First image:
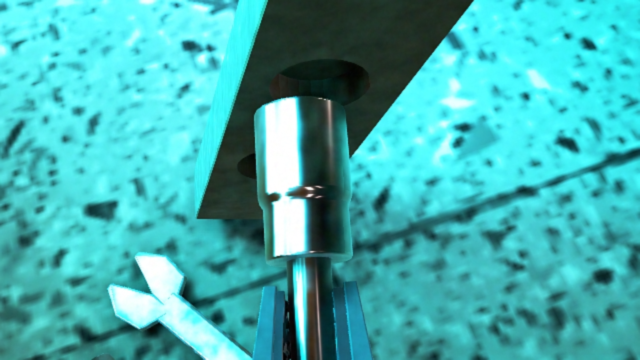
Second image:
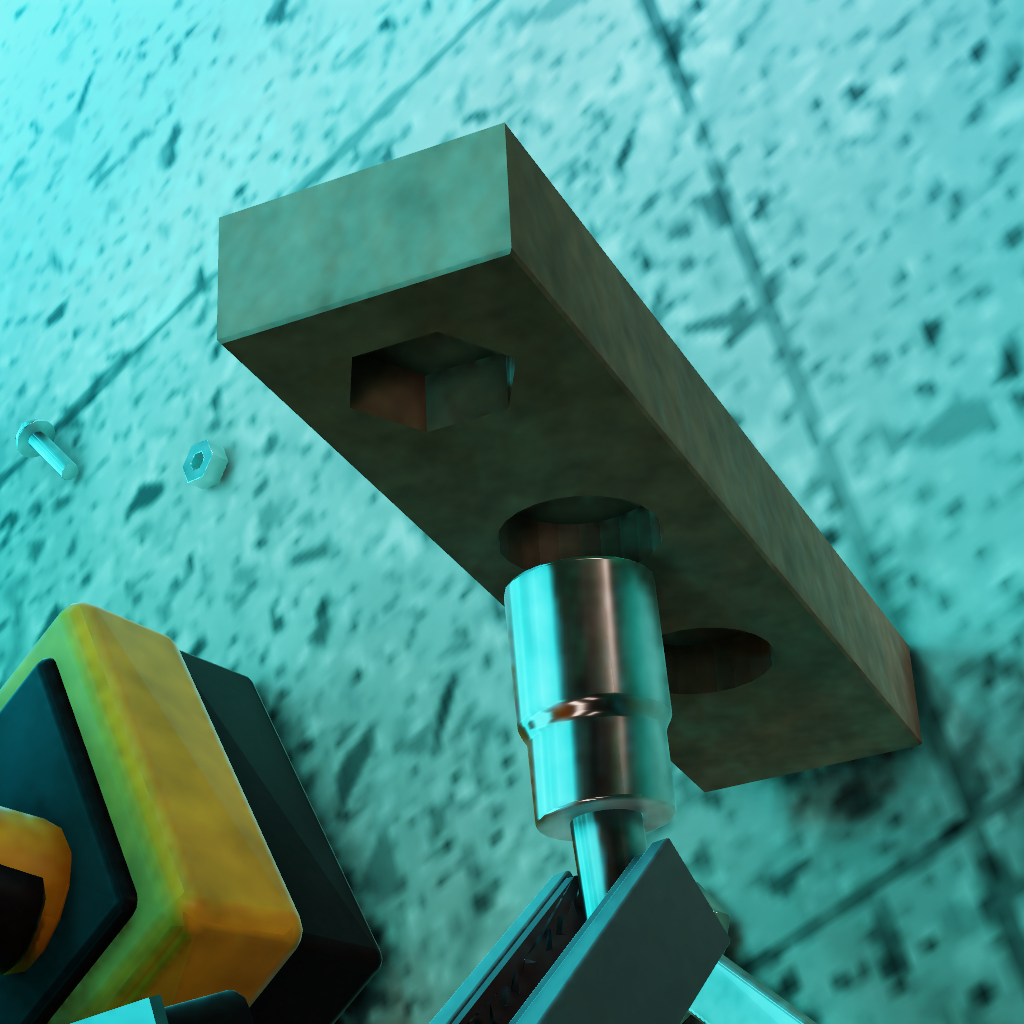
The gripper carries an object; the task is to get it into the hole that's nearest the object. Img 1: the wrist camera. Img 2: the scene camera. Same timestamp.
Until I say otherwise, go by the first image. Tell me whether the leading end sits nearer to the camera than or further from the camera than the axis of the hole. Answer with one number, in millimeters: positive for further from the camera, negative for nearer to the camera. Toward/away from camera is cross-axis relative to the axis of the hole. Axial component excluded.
7
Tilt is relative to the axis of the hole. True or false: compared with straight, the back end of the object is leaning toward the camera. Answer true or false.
false
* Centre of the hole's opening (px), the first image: [320, 86]
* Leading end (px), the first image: [299, 113]
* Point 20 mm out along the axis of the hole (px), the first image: [326, 152]
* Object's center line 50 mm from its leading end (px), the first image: [311, 290]
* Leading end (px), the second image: [578, 585]
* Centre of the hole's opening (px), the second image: [580, 537]
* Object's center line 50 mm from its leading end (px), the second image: [612, 867]
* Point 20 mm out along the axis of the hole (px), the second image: [587, 643]
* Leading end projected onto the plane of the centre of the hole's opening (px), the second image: [577, 563]
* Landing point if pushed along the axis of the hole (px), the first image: [298, 100]
